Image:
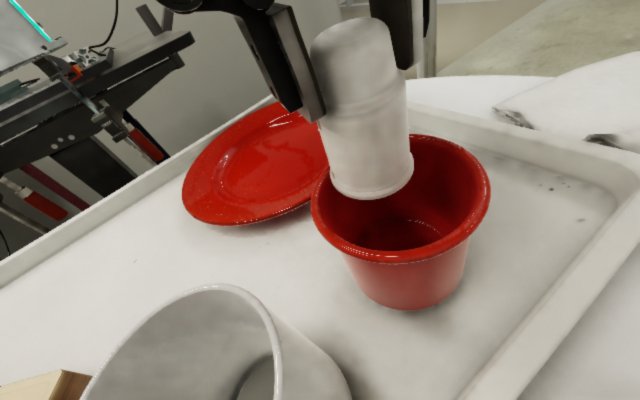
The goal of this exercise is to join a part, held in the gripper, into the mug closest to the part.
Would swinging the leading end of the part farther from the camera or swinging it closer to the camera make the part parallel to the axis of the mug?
closer
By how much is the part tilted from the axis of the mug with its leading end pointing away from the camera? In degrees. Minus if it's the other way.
4
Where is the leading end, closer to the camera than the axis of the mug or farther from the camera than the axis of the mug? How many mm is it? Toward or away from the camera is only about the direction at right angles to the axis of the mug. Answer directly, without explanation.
farther, 9.7 mm
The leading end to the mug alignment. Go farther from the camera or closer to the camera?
closer
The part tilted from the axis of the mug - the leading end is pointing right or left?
left
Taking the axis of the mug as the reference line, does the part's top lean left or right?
right
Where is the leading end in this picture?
(370, 168)
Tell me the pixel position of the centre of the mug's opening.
(390, 184)
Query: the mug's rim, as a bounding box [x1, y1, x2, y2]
[317, 137, 479, 250]
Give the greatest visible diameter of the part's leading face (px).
84 px
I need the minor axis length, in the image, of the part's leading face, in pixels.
57 px
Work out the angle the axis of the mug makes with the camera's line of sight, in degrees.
46°
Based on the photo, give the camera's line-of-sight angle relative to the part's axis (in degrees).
45°
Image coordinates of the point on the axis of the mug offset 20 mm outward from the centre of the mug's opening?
(385, 155)
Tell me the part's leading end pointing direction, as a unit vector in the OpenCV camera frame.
[0.27, 0.61, 0.74]
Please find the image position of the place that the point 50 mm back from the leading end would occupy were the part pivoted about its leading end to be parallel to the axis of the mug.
(350, 80)
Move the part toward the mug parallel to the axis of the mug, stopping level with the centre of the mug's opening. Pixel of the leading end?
(372, 175)
